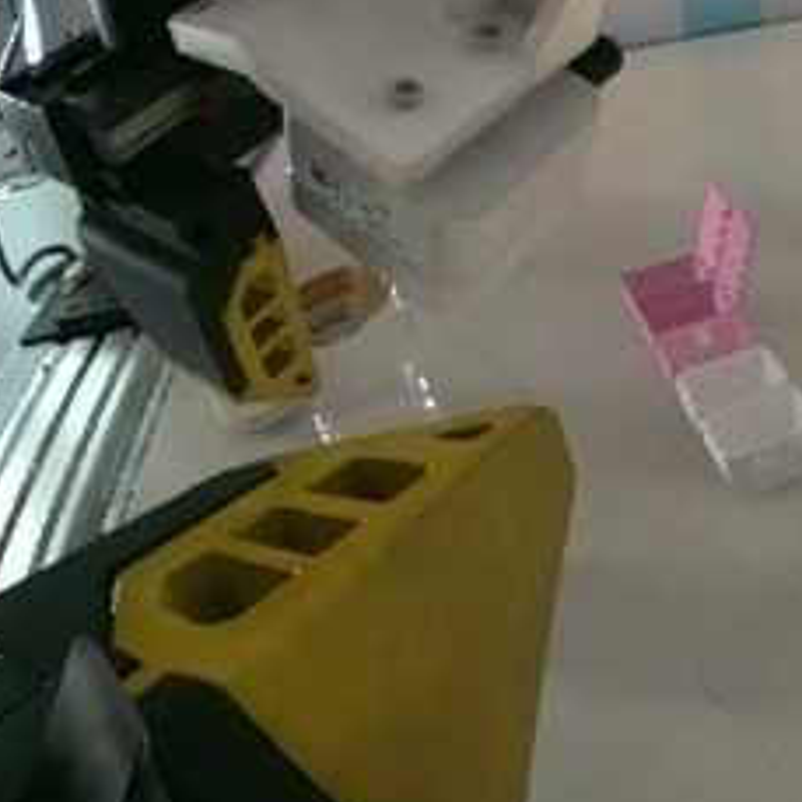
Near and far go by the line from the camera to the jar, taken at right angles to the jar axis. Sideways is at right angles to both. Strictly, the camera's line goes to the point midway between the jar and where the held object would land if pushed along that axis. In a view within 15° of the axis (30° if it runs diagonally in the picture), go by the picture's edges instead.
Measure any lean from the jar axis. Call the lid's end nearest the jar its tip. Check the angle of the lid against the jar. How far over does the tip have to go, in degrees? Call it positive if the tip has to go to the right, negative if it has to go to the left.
-3°
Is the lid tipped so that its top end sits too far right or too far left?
left
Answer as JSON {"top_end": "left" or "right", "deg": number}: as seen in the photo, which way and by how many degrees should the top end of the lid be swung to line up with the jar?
{"top_end": "right", "deg": 3}
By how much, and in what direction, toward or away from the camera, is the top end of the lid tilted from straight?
5° toward the camera
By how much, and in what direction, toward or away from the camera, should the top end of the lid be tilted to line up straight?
5° away from the camera
